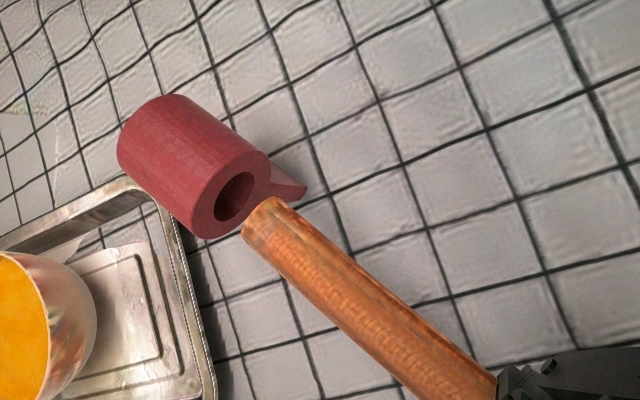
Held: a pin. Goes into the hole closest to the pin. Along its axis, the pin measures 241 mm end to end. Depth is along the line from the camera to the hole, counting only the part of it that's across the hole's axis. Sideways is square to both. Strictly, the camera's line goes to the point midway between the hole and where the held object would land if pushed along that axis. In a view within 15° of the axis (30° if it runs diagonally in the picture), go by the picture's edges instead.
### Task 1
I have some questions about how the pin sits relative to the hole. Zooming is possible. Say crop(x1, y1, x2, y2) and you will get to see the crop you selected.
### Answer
crop(180, 130, 440, 390)
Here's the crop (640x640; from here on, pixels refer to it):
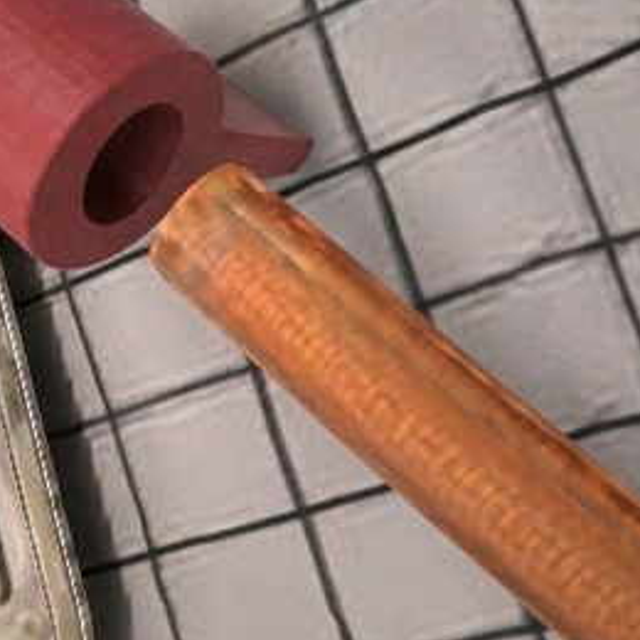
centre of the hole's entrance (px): [134, 165]
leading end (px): [191, 213]
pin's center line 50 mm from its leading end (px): [401, 392]
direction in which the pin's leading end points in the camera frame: [-0.76, -0.61, 0.25]
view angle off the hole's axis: 61°
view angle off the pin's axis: 71°
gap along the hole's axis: 15.5 mm
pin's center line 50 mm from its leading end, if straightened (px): [403, 384]
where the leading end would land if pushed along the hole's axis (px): [133, 166]
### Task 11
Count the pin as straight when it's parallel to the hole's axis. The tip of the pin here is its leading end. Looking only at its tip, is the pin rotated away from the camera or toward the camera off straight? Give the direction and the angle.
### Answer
Toward the camera, 6°
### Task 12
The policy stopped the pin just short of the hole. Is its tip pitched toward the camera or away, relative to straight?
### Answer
Its tip is pitched toward the camera.
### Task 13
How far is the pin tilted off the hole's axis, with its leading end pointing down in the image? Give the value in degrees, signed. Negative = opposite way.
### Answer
-1
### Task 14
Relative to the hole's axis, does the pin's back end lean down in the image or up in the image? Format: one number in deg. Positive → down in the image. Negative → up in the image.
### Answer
+1
